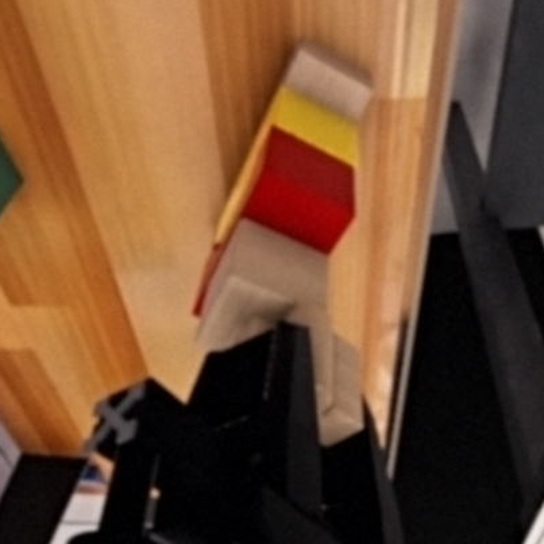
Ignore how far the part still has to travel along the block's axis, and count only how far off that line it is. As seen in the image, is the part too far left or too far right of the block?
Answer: Too far right

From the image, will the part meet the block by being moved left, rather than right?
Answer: Yes

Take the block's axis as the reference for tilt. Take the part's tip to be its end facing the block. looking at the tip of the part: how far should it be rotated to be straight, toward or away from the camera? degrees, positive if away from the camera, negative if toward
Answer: +2°

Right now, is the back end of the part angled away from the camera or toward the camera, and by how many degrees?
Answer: Away from the camera, 2 degrees

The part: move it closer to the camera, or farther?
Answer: Farther

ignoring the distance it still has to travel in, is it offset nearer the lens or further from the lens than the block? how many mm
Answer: nearer the lens, 1.3 mm
